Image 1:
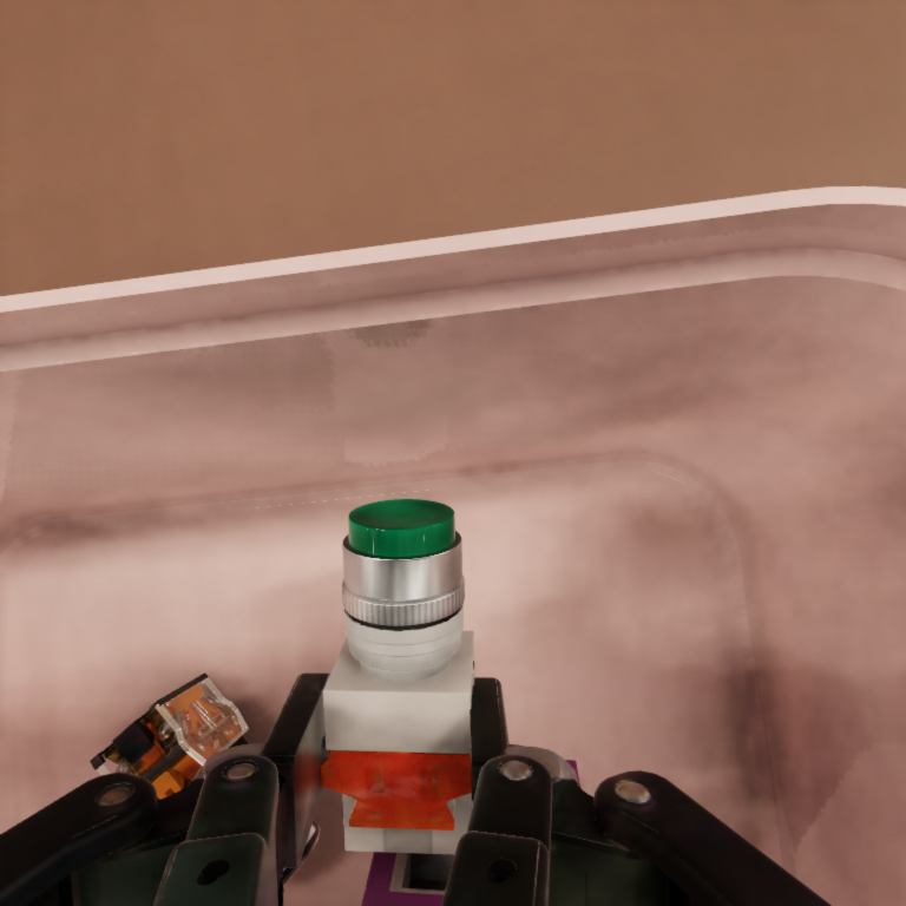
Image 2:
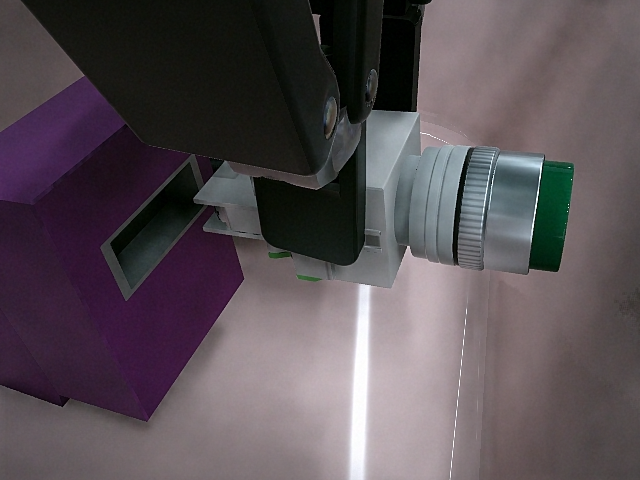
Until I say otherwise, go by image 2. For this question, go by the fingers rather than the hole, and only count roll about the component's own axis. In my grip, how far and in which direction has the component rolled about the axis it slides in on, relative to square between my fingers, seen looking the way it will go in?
3° clockwise
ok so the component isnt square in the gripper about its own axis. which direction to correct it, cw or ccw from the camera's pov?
ccw
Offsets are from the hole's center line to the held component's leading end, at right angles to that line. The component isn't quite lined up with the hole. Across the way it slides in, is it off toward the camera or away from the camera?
away
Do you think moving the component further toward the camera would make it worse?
No
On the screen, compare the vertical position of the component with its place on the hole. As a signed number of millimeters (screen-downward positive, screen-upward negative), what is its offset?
-12.9 mm
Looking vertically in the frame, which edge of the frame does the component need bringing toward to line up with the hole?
The bottom edge
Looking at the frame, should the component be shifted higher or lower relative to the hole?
Lower
